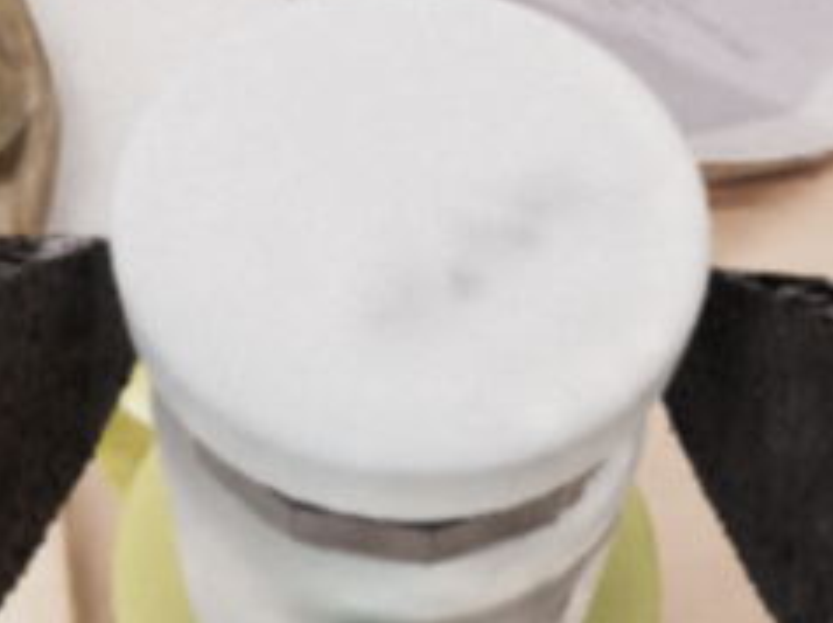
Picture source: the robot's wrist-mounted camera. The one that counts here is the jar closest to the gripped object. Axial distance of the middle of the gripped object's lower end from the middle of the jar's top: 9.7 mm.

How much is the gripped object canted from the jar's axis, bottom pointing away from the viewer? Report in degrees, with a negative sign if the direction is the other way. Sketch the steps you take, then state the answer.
If it were straight, the gripped object would be seen about 40° from end-on
It's seen about 34° from end-on
Its top leans 40 - 34 = 6° toward the viewer, so its bottom points away from the viewer
So: 6
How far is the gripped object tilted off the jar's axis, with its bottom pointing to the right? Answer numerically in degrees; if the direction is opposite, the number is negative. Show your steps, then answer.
Bottom at [405, 248]
10 mm back along its center line: [410, 191]
If it were straight, that would be at [409, 182]
The difference has a component of 1.2 px to the right
At about 10.11 px/mm, that's 1.2 / 10.11 = 0.1 mm
Its top leans asin(0.1 / 10) = 1° that way, so its bottom points to the left
So: -1
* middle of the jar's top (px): [402, 310]
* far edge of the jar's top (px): [414, 142]
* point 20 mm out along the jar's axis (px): [411, 186]
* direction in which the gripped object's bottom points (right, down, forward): [-0.02, 0.61, 0.79]
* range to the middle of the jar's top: 13.2 cm
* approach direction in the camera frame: [-0.01, 0.69, 0.72]
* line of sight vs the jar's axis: 37 degrees
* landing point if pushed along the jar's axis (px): [401, 304]
